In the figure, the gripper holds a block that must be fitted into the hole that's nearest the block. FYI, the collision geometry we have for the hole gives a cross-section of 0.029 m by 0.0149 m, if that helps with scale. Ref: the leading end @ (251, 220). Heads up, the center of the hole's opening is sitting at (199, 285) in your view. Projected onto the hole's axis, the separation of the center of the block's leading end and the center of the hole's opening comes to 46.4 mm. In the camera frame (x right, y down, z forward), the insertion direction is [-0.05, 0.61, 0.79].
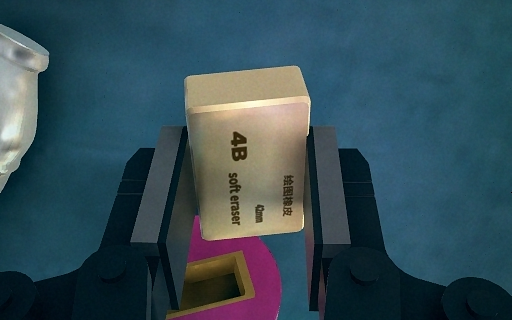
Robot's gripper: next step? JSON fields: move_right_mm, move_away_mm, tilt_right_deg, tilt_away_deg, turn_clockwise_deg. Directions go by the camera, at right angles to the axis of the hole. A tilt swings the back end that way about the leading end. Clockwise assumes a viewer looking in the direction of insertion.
{"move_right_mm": -15.6, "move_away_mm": 3.0, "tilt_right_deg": 4, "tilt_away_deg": -10, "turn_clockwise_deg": -9}
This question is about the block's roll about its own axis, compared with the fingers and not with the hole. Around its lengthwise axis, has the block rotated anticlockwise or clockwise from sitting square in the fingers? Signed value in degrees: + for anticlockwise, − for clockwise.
8.8
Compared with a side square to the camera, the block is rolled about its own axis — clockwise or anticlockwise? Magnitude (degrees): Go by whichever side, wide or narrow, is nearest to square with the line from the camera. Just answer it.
4.1 degrees anticlockwise
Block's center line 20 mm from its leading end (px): (247, 166)
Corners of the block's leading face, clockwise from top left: (200, 209), (295, 198), (304, 233), (203, 245)
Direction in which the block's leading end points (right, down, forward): [0.03, 0.74, 0.67]
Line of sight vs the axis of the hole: 25.0 degrees
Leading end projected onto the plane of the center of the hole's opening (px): (245, 292)
